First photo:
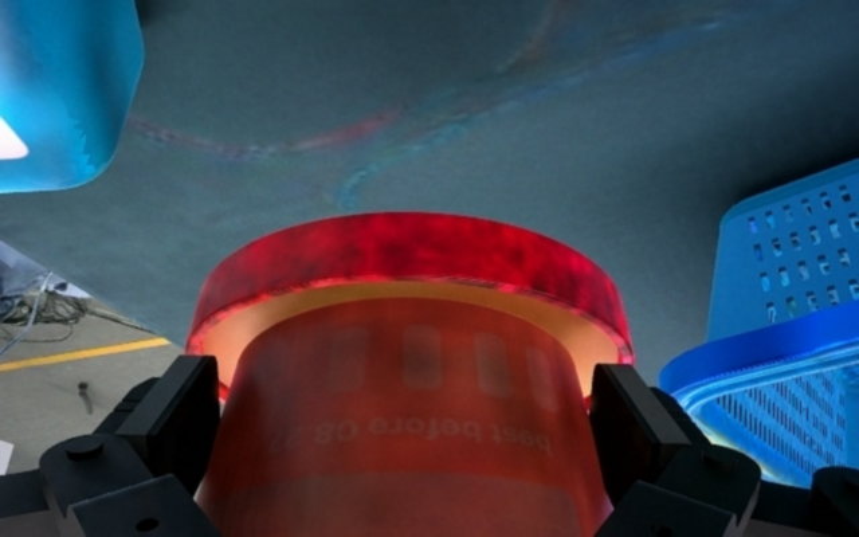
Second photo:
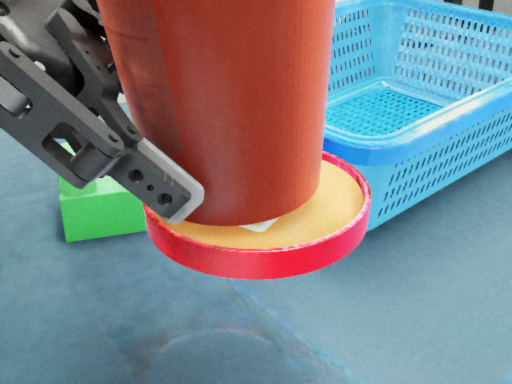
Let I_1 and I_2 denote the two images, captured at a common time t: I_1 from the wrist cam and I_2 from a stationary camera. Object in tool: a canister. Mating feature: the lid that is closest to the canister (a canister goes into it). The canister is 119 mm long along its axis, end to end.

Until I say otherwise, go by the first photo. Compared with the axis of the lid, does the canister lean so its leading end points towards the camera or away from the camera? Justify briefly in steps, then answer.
Leading end at [407, 381]
30 mm back along its center line: [405, 502]
If it were straight, that would be at [404, 504]
The difference has a component of 1.8 px towards the camera
At about 0.96 px/mm, that's 1.8 / 0.96 = 1.9 mm
Its back end leans asin(1.9 / 30) = 4° that way, so its leading end points away from the camera
So: Away
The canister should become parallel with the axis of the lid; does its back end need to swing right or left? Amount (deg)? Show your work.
Leading end at [407, 381]
30 mm back along its center line: [405, 502]
If it were straight, that would be at [404, 504]
The difference has a component of 1.7 px right
At about 4.38 px/mm, that's 1.7 / 4.38 = 0.4 mm
Its back end leans asin(0.4 / 30) = 1° that way, so its leading end points left
So: 1° left
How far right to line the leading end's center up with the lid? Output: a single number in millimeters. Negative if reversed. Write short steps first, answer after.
Leading end at [407, 381], lid at [410, 383]
Gap along the axis ≈ 3.2 mm
Pushed straight in, it lands at [407, 369]
Its miss has a component of 3.5 px left
Scale that way ≈ 3.85 px/mm
Offset = 3.5 / 3.85 = 0.9 mm
So: +0.9
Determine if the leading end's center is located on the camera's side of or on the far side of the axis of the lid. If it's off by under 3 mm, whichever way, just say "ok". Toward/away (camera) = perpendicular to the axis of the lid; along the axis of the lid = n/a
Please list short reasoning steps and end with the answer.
The first photo: leading end at [407, 381], lid at [410, 383]
The second photo: leading end at [237, 185], lid at [256, 189]
Let g be the gap along the axis, d the offset away from the first photo's camera, and s the offset to the right in the first photo
s ≈ -0.9 mm
In the first photo it looks -0.6 mm out along the axis: 0.93 g + 0.36 d = -0.6
In the second photo it looks -9.9 mm across the axis (right is positive): 1.0 d - 0.04 s = -9.9
Solving: g = 3.2 mm, d = -9.9 mm
So: Camera's side
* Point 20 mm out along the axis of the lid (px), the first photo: [409, 458]
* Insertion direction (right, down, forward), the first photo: [0.01, -0.86, 0.51]
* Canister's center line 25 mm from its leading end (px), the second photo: [232, 139]
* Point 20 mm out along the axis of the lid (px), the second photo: [256, 153]
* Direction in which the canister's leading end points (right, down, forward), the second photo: [0.08, 0.88, 0.47]
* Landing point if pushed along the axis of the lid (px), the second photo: [237, 190]
